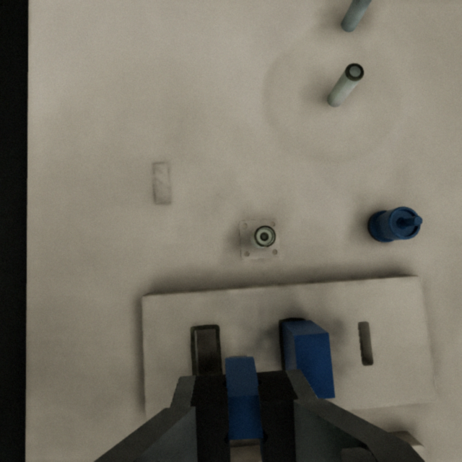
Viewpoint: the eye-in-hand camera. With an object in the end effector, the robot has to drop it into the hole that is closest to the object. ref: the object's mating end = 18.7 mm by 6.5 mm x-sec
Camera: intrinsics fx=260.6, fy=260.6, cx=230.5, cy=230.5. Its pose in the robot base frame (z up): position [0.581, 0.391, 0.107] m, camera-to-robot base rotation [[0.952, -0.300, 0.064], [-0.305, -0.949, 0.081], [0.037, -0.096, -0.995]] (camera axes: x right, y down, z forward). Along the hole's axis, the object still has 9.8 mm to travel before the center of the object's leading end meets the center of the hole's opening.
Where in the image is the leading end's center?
(239, 384)
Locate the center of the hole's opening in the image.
(206, 356)
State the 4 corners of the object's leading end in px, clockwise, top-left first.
(229, 356), (246, 355), (250, 413), (231, 414)
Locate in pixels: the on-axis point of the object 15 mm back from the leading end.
(241, 400)
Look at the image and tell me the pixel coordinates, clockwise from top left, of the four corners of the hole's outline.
(193, 330), (215, 328), (218, 382), (196, 384)
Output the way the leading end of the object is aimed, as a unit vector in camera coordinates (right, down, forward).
[-0.02, 0.25, 0.97]
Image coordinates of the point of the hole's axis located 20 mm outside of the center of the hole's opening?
(202, 379)
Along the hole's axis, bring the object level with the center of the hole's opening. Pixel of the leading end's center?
(237, 371)
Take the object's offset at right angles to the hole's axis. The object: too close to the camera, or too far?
Too far
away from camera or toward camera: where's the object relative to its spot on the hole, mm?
away from camera, 6 mm
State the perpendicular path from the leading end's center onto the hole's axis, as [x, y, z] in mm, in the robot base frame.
[-9.9, 9.7, 0.0]
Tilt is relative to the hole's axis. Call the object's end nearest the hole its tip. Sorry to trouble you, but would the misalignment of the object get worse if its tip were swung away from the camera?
Yes
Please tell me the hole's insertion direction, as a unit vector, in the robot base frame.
[0.00, 0.00, -1.00]
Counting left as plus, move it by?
12 mm
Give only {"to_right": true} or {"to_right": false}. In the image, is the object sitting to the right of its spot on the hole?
{"to_right": true}
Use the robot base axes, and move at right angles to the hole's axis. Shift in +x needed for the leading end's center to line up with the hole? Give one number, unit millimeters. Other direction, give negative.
-10
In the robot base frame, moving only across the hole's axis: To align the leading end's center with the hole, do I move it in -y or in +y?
+y
